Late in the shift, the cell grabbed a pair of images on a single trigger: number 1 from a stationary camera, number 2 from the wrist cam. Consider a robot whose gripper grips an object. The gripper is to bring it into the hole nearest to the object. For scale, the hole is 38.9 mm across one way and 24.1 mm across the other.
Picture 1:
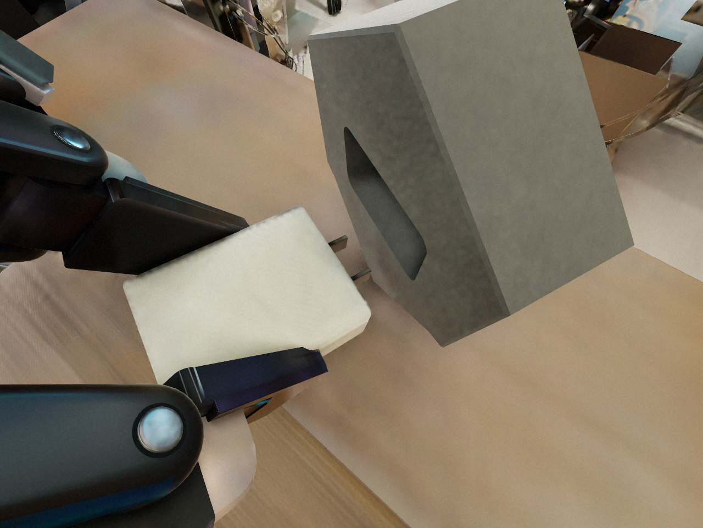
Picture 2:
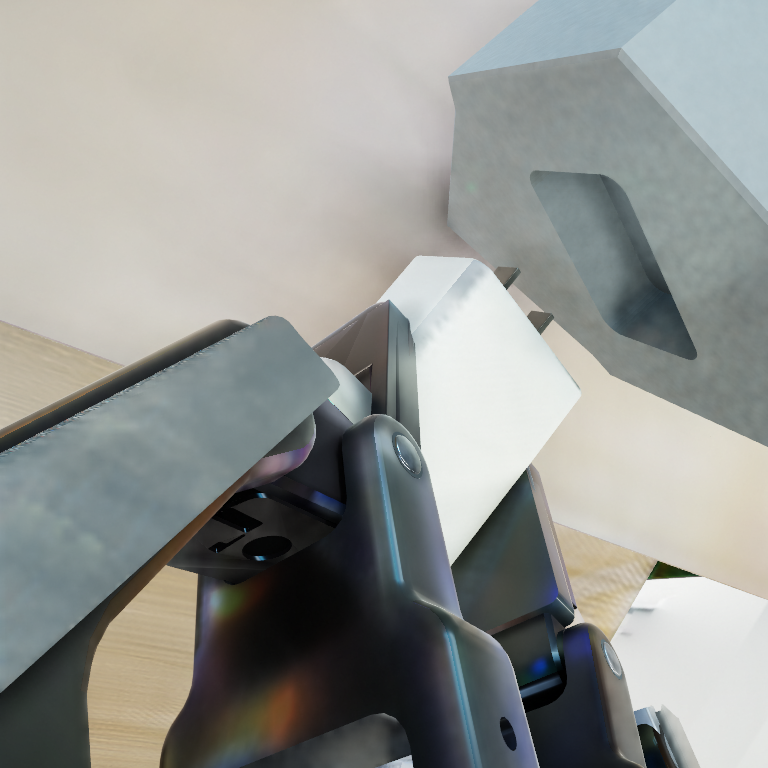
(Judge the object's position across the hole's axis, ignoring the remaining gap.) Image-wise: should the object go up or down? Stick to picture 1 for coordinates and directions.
Up
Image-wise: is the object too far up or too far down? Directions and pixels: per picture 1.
Too far down
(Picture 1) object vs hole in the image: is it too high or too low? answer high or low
low
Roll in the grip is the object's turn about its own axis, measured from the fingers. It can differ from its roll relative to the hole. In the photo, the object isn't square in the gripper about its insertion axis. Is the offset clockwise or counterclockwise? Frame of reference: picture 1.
Clockwise
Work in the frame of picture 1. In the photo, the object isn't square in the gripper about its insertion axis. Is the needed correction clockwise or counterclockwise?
Counterclockwise
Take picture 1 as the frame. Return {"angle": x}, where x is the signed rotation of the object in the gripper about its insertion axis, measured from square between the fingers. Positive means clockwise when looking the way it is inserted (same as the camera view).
{"angle": 2}
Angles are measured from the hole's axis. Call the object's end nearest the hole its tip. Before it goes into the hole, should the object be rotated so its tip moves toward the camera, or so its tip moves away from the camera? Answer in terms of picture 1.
It should be rotated so its tip moves toward the camera.
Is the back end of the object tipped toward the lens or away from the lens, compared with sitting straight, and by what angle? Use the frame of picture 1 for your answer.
Toward the lens, 11°
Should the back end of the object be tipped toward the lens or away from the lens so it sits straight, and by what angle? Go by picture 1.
Away from the lens, 11°
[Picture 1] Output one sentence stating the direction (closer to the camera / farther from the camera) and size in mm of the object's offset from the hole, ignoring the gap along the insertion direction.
The object is 15 mm farther from the camera.
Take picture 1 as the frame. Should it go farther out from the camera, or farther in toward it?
Farther in toward the camera, 15 mm.
